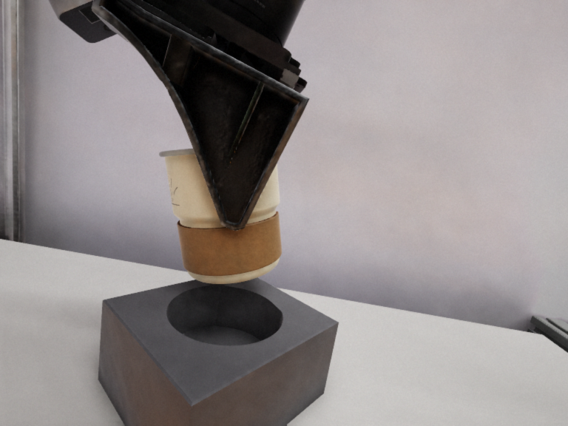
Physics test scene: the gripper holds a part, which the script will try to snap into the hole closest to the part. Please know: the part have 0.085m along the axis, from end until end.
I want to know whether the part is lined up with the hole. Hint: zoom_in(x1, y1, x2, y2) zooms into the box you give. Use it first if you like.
zoom_in(130, 180, 330, 380)
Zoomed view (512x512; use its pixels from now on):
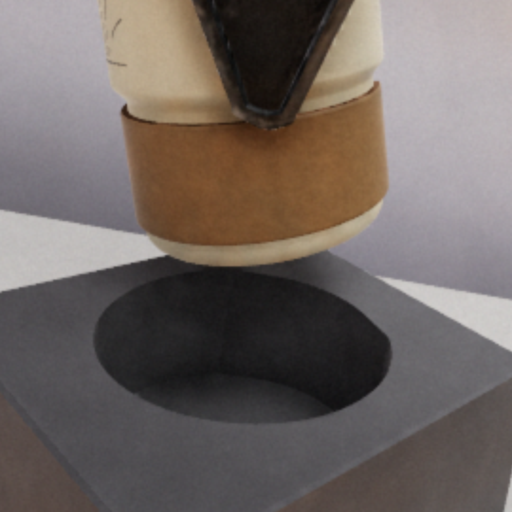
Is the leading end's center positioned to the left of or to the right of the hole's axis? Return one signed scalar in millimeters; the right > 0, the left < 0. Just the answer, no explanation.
1.1
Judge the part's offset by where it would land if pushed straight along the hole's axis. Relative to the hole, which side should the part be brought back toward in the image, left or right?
Left
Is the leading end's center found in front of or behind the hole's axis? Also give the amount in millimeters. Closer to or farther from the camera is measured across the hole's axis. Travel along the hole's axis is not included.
Behind, 31.0 mm
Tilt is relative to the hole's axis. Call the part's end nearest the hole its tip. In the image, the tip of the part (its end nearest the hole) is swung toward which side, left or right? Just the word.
right
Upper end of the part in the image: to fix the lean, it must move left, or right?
right
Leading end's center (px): [268, 222]
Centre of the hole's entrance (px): [248, 333]
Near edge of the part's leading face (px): [262, 269]
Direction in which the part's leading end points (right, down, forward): [0.07, 0.98, 0.20]
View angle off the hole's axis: 61°
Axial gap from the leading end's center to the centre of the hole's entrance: 17.2 mm
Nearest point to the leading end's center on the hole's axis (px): [257, 268]
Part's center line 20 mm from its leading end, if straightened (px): [277, 155]
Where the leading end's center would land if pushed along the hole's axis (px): [260, 278]
